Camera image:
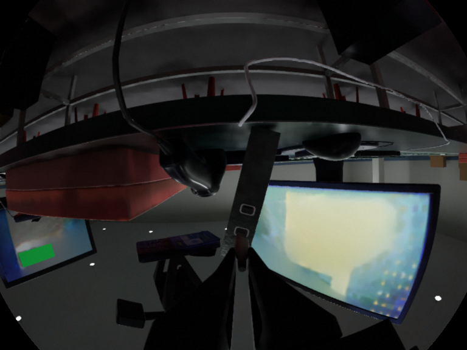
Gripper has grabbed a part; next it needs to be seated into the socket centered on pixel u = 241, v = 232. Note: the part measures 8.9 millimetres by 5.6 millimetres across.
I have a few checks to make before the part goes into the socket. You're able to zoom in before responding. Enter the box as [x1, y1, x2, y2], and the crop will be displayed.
[200, 190, 300, 290]
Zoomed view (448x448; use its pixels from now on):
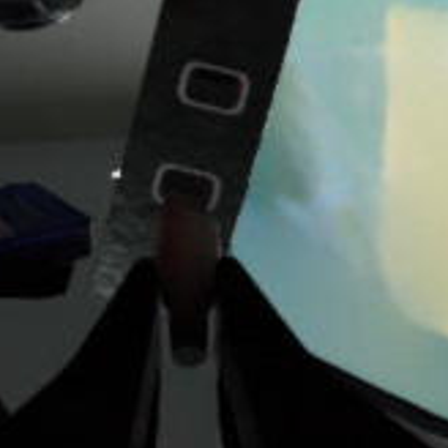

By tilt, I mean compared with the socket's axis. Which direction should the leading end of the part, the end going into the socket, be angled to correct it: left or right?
right

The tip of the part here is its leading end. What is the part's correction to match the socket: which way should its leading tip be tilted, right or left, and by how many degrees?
Right, 8 degrees

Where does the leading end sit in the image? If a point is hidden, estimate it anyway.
(185, 196)

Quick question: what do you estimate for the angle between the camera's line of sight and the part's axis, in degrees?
38°

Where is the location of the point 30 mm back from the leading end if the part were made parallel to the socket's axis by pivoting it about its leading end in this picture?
(165, 290)

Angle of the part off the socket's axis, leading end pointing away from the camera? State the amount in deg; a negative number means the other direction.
-15

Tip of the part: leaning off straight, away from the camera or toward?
Toward

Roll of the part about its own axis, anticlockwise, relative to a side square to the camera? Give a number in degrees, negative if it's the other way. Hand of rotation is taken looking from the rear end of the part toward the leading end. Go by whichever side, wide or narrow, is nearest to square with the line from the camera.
-25

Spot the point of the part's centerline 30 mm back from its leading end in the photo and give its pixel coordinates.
(188, 344)

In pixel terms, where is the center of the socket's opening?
(186, 188)

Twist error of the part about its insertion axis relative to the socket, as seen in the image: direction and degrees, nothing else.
clockwise 10°

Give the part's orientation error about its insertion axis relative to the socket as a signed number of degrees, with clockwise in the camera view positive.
10°

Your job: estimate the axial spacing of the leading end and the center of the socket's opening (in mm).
22.5 mm

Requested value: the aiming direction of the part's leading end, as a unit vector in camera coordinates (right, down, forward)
[0.02, -0.34, 0.94]

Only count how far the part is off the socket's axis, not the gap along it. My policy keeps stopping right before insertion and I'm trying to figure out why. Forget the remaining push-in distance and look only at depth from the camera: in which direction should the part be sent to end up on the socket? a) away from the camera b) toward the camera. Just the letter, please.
a

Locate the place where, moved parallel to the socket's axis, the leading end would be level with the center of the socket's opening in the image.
(195, 149)

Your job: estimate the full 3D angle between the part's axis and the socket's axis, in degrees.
17°
